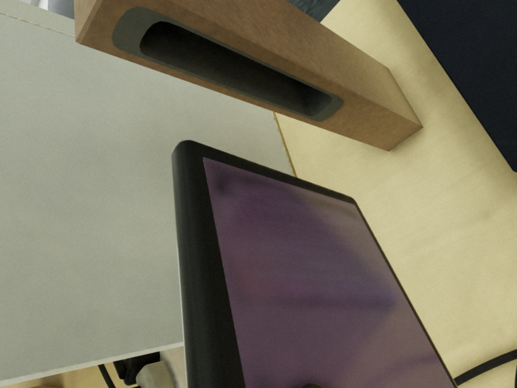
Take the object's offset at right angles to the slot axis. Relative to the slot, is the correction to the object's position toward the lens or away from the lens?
Toward the lens

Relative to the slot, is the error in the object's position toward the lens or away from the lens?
Away from the lens

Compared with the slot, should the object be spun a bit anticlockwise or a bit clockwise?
clockwise

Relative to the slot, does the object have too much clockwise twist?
No.

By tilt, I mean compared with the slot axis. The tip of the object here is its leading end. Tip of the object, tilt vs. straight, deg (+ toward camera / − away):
-17°

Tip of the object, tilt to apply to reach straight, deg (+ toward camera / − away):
17°

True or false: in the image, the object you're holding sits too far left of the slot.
True

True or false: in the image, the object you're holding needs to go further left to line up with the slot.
False

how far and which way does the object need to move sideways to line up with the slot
4.4 mm right
